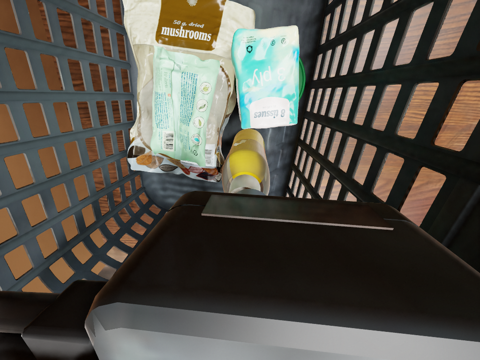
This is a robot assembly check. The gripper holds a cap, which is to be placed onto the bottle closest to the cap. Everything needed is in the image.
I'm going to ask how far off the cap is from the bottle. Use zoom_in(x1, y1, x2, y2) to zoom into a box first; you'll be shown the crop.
zoom_in(200, 150, 300, 250)
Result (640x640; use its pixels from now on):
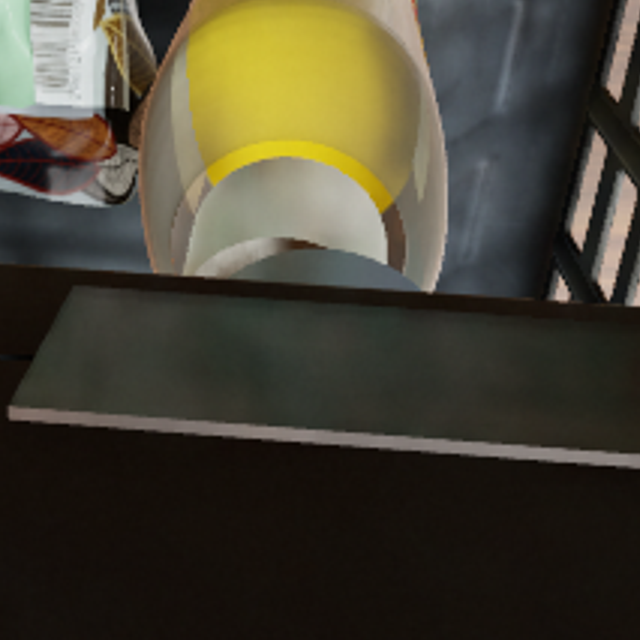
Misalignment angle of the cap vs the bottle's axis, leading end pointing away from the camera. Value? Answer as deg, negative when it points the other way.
0
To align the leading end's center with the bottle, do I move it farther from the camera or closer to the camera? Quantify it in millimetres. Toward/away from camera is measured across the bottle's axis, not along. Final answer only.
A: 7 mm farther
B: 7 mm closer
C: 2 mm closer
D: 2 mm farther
C
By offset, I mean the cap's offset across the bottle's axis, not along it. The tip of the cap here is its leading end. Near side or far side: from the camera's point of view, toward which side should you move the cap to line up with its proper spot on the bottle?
Near side
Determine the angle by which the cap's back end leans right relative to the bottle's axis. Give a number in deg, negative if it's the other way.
1
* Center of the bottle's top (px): [279, 338]
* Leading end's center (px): [318, 369]
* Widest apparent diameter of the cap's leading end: 270 px
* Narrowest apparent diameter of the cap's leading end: 230 px
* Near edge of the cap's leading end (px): [327, 248]
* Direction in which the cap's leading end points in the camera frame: [0.06, -0.40, 0.91]
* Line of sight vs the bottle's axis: 30°
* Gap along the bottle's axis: 3 mm
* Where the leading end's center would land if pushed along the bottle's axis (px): [318, 355]
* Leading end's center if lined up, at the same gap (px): [277, 351]
